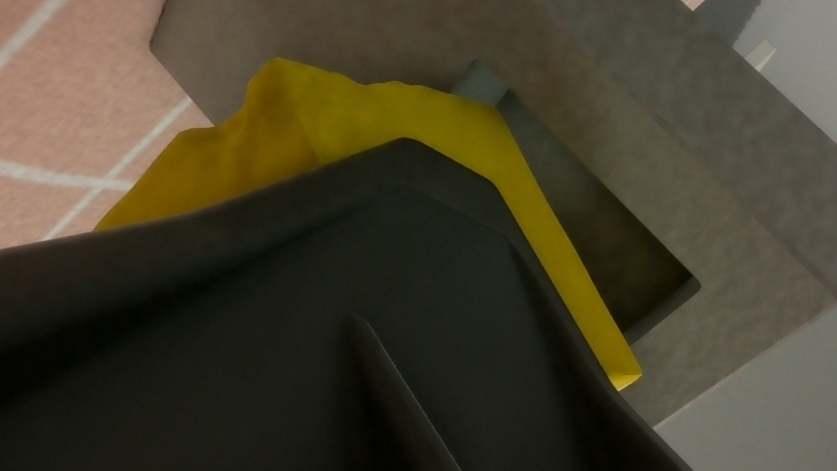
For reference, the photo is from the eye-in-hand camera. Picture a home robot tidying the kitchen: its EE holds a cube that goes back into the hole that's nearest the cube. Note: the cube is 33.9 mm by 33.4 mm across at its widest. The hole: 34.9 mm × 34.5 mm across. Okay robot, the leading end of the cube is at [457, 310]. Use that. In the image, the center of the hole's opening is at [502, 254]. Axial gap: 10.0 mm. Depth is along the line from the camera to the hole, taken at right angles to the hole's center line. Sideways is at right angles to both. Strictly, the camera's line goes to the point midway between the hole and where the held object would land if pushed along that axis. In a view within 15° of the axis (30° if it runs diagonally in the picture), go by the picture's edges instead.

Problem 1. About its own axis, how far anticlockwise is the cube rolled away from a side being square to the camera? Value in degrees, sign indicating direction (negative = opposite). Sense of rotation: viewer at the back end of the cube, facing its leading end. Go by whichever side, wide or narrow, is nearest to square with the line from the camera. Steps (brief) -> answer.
Across its leading end, its midline runs from [402, 190] to [522, 452]
Square to the camera, that would run from [461, 163] to [452, 466]
So it's rolled about 32° anticlockwise
Answer: 32
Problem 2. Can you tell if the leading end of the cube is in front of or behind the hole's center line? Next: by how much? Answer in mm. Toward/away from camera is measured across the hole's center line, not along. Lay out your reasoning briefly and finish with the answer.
Leading end at [457, 310], hole at [502, 254]
Gap along the axis ≈ 10.0 mm
Pushed straight in, it lands at [503, 275]
Its miss has a component of 11.7 px away from the viewer
Scale that way ≈ 6.23 px/mm
Offset = 11.7 / 6.23 = 1.9 mm
Answer: behind, 1.9 mm
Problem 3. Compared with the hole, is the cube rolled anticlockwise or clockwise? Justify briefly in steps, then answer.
Across its leading end, its midline runs from [402, 190] to [522, 452]
Matched to the hole, that would run from [396, 195] to [529, 447]
So it's rolled about 4° clockwise
Answer: clockwise
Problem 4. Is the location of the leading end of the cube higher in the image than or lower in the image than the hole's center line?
lower
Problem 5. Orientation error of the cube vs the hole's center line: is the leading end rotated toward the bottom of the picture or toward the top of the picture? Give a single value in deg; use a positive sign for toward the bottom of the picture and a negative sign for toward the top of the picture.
23
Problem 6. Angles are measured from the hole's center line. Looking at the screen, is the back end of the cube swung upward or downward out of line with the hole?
upward
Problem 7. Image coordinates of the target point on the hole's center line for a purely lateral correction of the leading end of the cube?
[455, 289]
